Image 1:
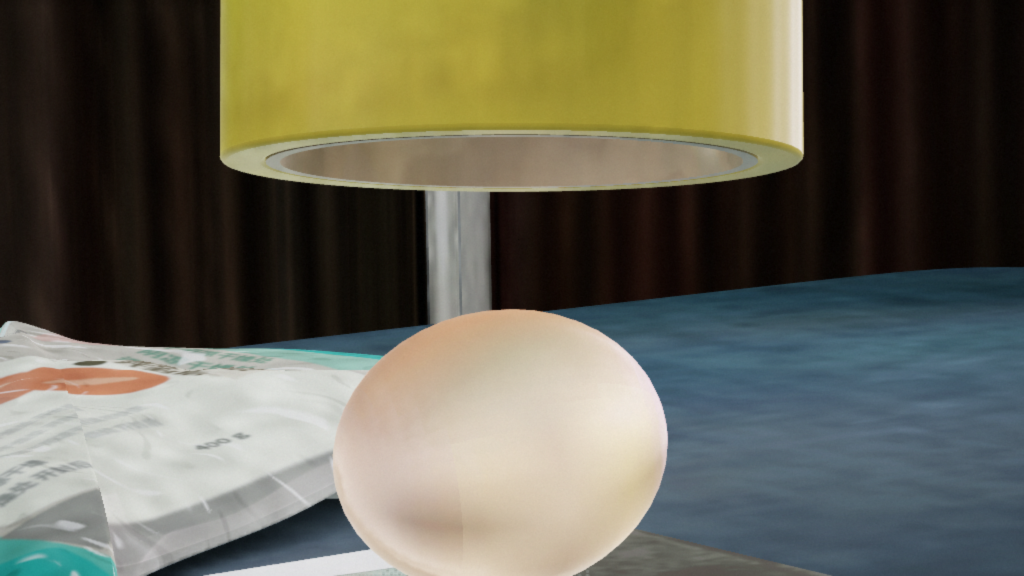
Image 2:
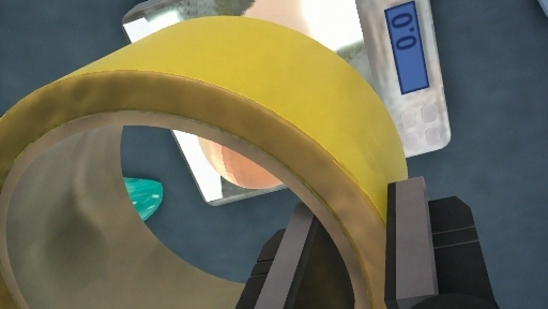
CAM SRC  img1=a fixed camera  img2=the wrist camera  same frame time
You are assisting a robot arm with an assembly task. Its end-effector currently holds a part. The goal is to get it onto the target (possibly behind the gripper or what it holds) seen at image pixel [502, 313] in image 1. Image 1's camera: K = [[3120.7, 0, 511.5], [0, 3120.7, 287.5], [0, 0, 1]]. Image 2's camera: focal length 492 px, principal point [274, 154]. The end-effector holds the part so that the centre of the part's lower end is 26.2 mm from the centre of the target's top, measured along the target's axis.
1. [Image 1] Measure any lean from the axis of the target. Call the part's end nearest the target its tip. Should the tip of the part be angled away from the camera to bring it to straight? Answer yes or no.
yes
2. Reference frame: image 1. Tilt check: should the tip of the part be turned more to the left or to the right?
right
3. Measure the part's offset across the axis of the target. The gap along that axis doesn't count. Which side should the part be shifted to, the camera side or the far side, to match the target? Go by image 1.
The camera side, 1.5 mm.
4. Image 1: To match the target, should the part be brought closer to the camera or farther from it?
Closer
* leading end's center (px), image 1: [511, 163]
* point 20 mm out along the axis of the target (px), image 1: [498, 200]
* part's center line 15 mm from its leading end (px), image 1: [511, 78]
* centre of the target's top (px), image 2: [250, 147]
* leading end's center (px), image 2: [239, 182]
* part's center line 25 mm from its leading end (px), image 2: [212, 226]
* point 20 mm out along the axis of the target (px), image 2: [244, 178]
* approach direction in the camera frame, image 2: [0.06, -0.51, 0.86]
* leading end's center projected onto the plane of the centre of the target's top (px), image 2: [248, 141]
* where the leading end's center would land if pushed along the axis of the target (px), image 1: [516, 311]
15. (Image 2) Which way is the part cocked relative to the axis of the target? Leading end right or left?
right
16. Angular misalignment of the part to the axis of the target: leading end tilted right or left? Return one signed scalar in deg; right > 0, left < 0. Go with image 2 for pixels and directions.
10
